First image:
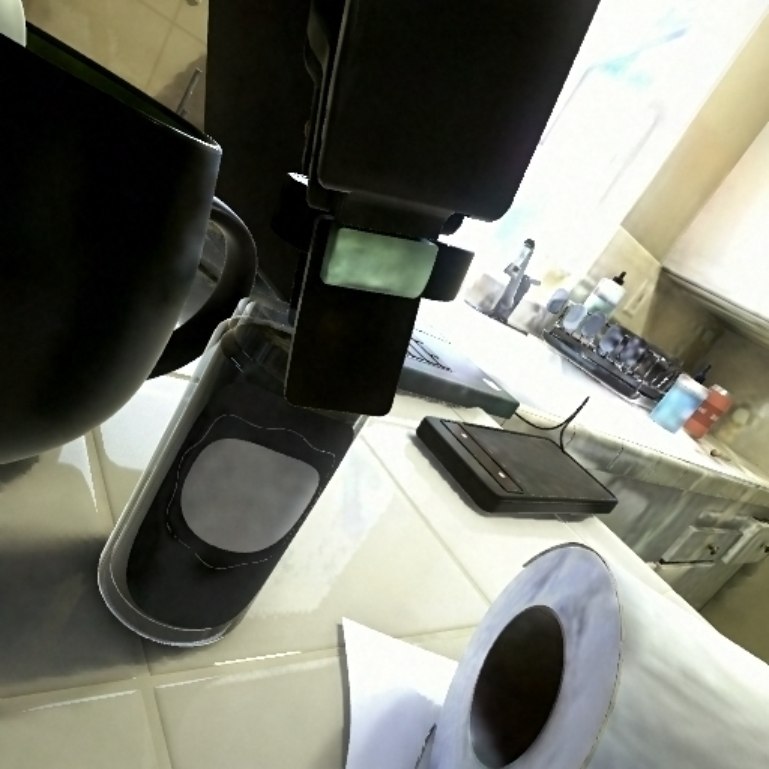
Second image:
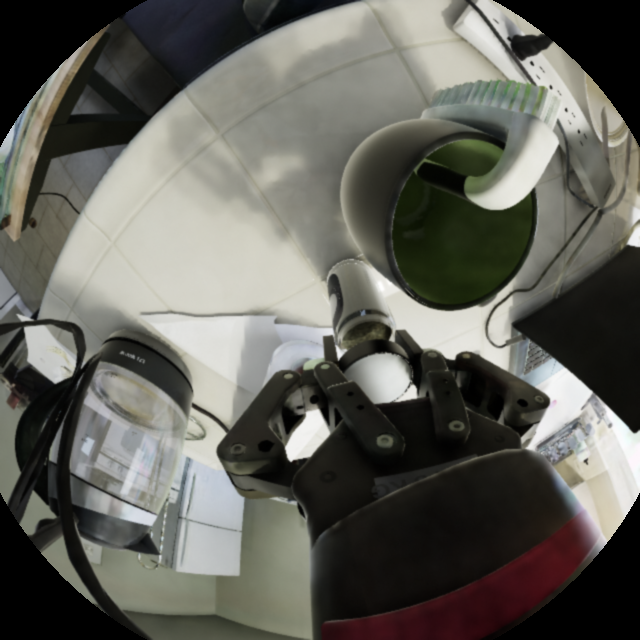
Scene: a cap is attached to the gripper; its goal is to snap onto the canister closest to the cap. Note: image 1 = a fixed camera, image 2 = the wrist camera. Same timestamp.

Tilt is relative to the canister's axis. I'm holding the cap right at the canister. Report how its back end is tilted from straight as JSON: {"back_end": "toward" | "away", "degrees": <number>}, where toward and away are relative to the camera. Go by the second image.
{"back_end": "toward", "degrees": 9}
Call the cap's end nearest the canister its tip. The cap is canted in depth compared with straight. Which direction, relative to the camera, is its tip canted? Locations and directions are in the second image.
Away from the camera
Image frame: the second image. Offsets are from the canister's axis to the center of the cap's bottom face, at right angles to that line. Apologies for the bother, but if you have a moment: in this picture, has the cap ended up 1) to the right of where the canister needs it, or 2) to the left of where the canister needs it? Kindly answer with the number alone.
2
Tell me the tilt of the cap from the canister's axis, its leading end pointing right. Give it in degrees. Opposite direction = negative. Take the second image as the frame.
-2
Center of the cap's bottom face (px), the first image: [365, 261]
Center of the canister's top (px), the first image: [303, 358]
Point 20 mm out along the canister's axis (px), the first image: [343, 289]
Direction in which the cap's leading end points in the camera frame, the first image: [-0.37, 0.87, 0.33]
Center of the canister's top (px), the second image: [366, 337]
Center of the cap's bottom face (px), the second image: [372, 370]
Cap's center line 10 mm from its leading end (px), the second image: [375, 381]
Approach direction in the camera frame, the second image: [-0.05, -0.62, 0.78]
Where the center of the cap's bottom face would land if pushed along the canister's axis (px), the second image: [364, 338]
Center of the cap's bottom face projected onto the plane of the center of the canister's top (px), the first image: [306, 363]
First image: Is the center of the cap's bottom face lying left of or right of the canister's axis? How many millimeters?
Right, 1.2 mm
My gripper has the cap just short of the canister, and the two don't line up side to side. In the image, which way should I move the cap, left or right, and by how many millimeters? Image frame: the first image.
Left, 1.2 mm
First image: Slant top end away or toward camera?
away
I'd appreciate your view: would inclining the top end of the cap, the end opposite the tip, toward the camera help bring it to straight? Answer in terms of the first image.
No
